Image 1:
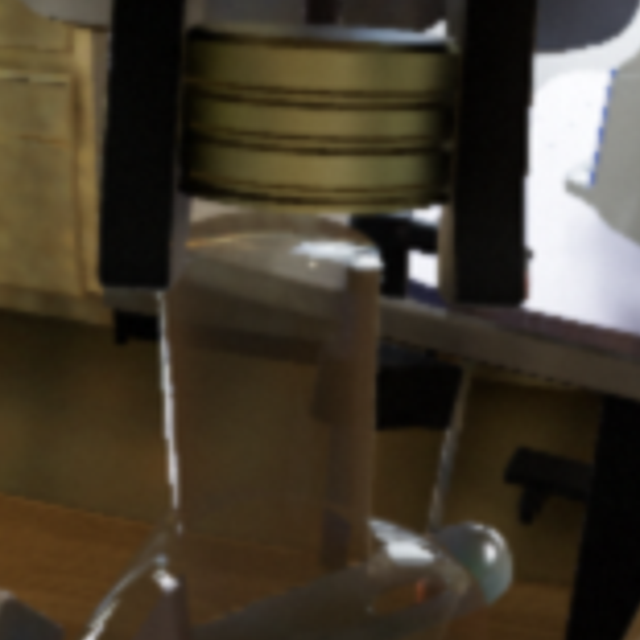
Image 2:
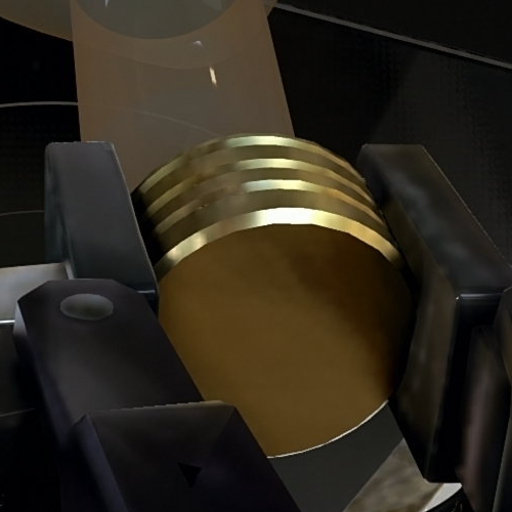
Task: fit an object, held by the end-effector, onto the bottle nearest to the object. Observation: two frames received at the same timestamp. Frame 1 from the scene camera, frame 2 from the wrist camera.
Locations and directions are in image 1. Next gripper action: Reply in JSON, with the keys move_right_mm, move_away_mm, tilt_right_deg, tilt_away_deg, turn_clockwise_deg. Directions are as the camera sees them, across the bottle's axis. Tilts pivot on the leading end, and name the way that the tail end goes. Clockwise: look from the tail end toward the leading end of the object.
{"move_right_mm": -4.7, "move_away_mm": 1.0, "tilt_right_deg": -1, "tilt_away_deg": -14, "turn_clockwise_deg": 0}
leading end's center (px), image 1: [313, 187]
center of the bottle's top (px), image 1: [269, 257]
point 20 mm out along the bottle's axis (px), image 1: [271, 86]
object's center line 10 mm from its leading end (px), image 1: [317, 93]
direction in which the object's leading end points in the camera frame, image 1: [-0.07, 0.99, 0.14]
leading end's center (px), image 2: [244, 256]
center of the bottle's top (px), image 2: [194, 192]
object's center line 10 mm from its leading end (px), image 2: [261, 308]
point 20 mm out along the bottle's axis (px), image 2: [214, 326]
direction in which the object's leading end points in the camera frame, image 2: [-0.07, -0.51, 0.86]
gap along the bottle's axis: 9.1 mm
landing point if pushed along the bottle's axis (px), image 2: [234, 198]
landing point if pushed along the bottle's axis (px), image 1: [311, 262]
